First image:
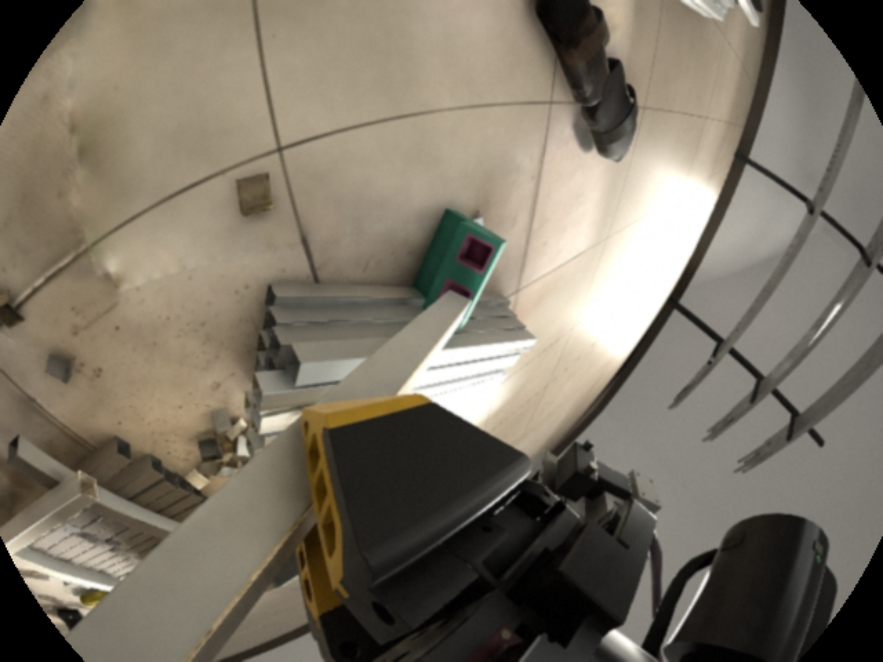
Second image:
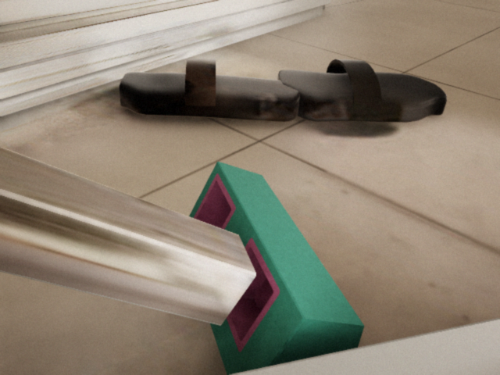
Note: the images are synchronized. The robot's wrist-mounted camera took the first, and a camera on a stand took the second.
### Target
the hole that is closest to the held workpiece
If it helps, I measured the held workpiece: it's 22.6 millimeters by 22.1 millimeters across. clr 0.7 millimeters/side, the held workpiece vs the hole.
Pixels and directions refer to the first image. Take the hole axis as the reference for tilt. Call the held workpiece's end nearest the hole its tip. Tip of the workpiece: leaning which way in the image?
Left

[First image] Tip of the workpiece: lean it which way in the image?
Right

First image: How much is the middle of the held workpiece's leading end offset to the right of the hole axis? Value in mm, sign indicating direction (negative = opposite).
5.2

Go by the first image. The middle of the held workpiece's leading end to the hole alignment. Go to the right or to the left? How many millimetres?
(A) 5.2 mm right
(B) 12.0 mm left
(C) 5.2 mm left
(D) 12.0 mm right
C

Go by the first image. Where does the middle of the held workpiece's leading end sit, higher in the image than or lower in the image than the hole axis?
lower

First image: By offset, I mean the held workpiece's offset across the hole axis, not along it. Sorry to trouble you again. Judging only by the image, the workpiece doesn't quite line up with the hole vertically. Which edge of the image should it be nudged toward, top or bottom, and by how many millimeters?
Top, 4.3 mm

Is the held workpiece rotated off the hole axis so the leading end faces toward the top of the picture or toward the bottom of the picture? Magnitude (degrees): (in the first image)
down, 2°

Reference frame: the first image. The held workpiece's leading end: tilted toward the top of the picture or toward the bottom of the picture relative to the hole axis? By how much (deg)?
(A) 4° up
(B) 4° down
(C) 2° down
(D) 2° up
C
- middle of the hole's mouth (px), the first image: [454, 297]
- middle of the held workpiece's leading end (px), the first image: [455, 305]
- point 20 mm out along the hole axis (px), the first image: [446, 302]
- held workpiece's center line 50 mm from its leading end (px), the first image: [441, 320]
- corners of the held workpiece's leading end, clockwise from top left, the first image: [449, 289], [471, 300], [461, 321], [440, 310]
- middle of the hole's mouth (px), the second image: [245, 292]
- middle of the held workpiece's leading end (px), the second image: [229, 278]
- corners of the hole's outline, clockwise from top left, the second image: [250, 246], [273, 291], [240, 342], [221, 293]
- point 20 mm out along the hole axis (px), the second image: [195, 285]
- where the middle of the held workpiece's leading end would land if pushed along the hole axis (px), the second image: [255, 282]
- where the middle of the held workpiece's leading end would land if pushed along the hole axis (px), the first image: [459, 302]
